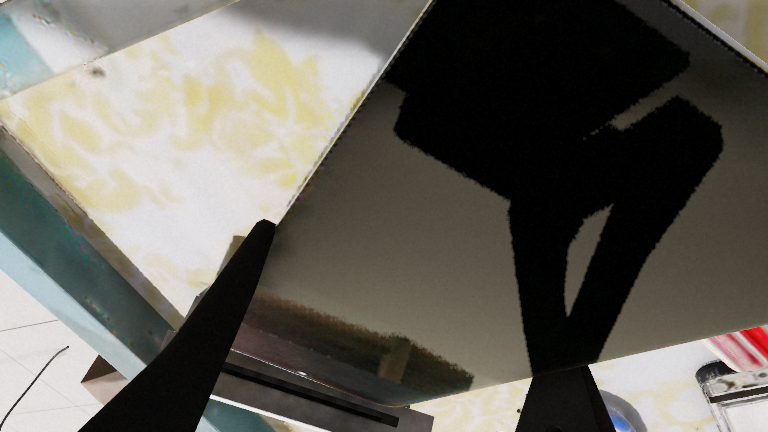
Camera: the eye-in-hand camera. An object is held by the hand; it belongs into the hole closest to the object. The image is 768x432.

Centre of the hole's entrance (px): (304, 392)
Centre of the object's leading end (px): (299, 372)
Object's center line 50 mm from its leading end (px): (355, 343)
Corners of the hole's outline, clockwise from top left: (206, 355), (399, 417), (397, 428), (202, 366)
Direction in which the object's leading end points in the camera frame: [-0.44, 0.40, 0.80]
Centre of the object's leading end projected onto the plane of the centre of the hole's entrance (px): (296, 374)

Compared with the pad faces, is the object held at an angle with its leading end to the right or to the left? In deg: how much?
Right, 0.6°

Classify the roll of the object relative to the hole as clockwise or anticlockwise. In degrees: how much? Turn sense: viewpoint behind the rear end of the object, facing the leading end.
Clockwise, 1.6°

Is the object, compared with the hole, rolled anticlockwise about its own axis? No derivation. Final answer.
No

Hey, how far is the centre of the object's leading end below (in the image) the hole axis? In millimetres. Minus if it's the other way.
-6

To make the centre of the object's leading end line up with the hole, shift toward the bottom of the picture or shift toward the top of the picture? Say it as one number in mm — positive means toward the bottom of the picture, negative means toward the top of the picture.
6

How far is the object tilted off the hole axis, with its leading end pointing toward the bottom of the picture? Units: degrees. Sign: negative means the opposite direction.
4.4

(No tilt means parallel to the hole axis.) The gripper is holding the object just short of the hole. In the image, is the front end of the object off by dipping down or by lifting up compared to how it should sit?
down

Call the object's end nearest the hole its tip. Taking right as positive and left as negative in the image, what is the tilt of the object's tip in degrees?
-8.4°
